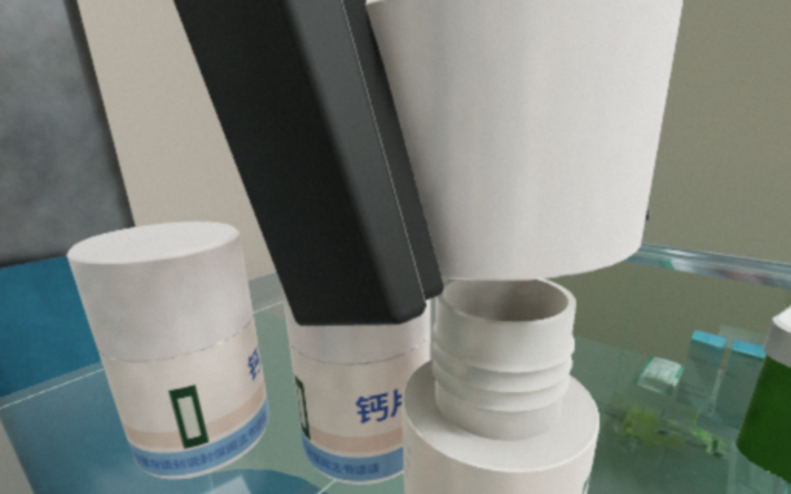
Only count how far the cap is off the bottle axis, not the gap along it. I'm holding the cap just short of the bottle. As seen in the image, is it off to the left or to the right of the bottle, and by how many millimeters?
To the left, 3.8 mm

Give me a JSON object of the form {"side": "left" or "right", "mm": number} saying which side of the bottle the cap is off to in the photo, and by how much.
{"side": "left", "mm": 3.8}

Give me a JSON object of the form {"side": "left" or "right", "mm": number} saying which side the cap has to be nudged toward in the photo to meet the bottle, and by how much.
{"side": "right", "mm": 3.8}

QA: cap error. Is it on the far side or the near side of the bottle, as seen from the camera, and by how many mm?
Near side, 14.9 mm

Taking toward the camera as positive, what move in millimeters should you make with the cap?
-14.9 mm

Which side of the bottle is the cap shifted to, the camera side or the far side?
The camera side, 14.9 mm.
